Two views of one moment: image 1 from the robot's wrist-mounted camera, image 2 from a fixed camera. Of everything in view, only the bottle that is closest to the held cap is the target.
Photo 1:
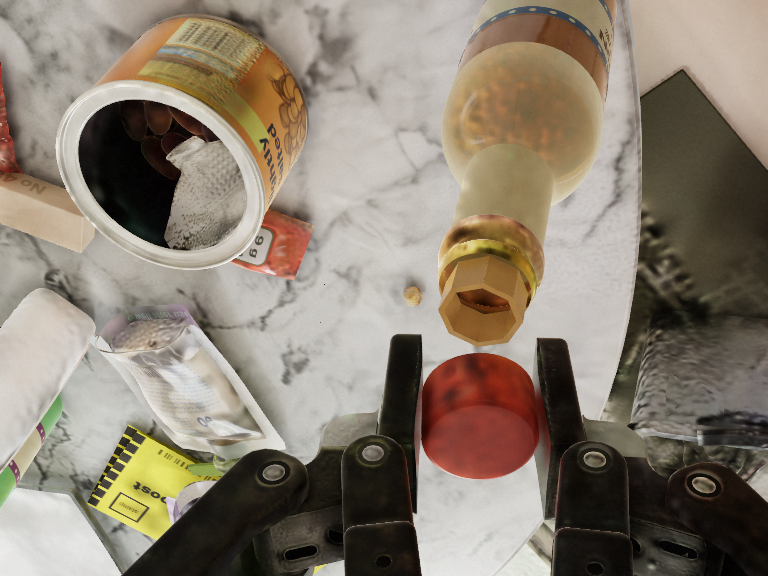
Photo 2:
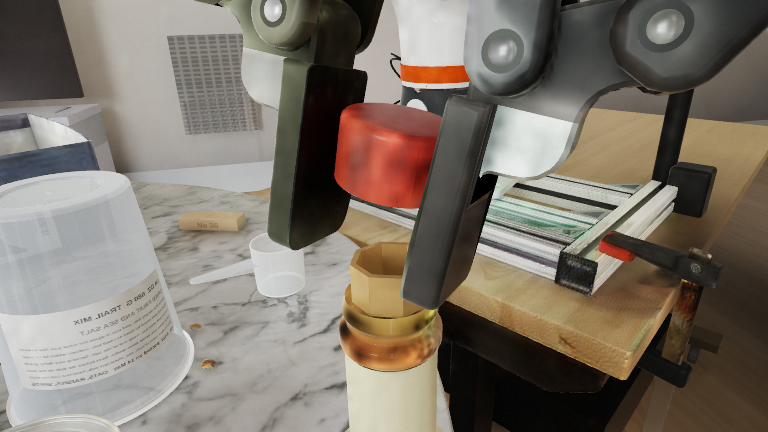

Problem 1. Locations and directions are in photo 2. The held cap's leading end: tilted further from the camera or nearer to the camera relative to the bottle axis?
further
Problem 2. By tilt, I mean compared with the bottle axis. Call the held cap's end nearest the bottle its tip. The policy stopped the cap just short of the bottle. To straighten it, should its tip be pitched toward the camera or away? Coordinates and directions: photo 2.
Its tip should be pitched toward the camera.
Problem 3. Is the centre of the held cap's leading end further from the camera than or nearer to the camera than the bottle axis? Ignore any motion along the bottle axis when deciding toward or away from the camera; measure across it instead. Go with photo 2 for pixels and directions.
nearer
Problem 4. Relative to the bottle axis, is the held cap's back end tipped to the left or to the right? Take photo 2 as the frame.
right
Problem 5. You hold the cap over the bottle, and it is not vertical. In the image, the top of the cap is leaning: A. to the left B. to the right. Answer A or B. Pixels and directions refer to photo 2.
B
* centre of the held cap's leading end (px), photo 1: x=478, y=394
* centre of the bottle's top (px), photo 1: x=480, y=315
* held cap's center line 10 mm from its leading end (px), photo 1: x=480, y=428
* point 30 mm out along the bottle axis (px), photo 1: x=457, y=410
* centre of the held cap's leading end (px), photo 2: x=391, y=182
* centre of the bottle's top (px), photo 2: x=390, y=258
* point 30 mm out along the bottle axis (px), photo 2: x=387, y=133
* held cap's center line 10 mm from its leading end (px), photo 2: x=400, y=137
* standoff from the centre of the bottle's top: 20.7 mm
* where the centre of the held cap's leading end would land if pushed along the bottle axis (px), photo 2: x=393, y=268
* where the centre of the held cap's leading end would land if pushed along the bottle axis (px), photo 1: x=491, y=330
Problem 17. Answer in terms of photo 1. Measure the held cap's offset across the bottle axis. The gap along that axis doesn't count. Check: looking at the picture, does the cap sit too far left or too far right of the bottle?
Too far right
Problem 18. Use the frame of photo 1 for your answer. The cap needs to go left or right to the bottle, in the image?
Left
